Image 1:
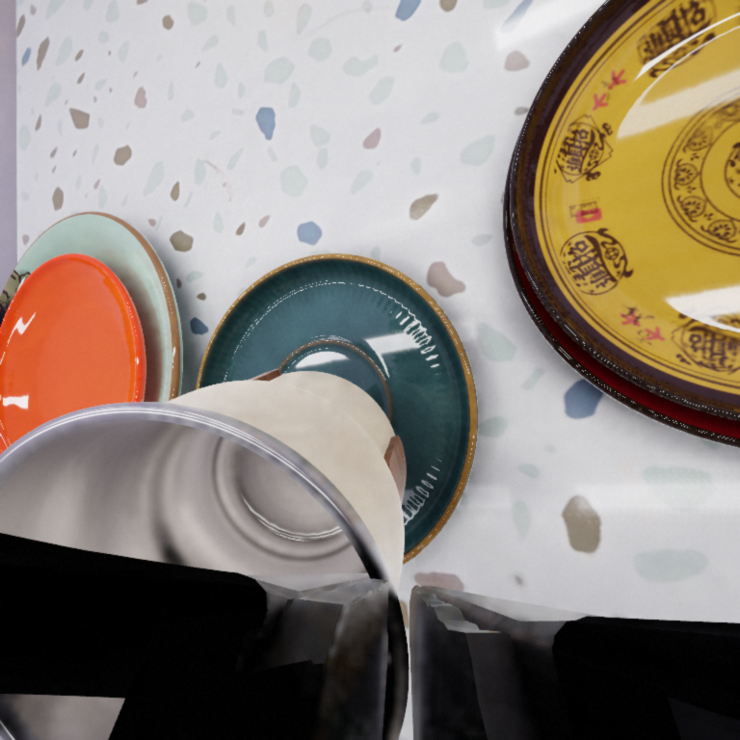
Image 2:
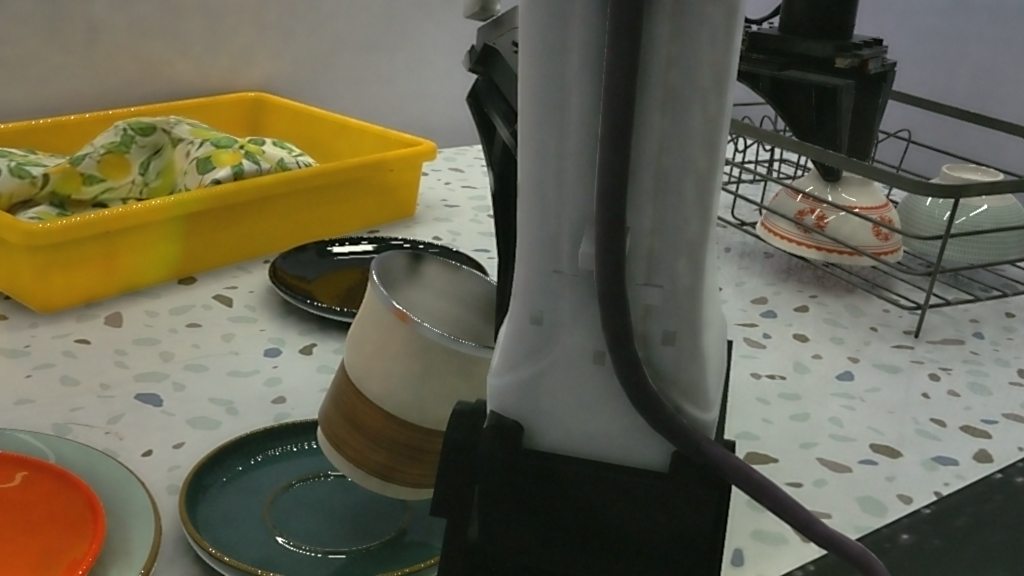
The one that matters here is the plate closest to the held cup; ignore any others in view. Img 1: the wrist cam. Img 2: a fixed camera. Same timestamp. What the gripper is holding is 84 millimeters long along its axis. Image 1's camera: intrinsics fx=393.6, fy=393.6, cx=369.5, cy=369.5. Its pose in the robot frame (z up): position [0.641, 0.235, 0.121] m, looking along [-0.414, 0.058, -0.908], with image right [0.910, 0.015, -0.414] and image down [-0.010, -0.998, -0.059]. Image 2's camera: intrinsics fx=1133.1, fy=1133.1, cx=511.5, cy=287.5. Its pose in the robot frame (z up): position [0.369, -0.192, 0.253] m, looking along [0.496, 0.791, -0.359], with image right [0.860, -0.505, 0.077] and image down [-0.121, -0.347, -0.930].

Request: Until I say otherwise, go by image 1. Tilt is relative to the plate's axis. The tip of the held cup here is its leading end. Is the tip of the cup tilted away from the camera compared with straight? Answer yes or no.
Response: yes
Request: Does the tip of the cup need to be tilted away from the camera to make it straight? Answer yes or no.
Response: no
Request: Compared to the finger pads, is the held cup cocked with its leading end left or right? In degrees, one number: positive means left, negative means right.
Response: -3
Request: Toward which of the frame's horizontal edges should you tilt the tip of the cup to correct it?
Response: Toward the bottom edge
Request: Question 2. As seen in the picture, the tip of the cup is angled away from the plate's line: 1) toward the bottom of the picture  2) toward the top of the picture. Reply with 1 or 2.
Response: 2
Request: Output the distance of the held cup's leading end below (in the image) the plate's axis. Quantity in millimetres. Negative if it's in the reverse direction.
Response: 17.0
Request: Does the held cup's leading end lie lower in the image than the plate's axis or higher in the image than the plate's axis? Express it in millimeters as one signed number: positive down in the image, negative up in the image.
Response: 17.0
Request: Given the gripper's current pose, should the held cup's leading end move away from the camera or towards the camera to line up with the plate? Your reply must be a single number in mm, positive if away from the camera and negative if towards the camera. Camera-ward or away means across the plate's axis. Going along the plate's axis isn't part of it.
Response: 12.4
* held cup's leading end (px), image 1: (312, 457)
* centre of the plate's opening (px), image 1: (311, 413)
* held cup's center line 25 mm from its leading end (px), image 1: (288, 486)
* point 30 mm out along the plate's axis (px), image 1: (265, 417)
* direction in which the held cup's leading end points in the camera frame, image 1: [0.14, -0.14, 0.98]
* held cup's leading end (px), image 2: (384, 454)
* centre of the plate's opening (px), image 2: (338, 489)
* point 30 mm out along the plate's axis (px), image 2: (340, 431)
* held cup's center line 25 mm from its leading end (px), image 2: (405, 409)
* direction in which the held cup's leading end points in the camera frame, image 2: [-0.41, 0.84, 0.36]
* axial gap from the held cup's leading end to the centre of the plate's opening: 22.4 mm
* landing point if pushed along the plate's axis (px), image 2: (382, 497)
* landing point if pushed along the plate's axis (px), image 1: (341, 449)
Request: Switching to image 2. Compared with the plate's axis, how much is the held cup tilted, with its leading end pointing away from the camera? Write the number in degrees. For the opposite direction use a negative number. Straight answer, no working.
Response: 4
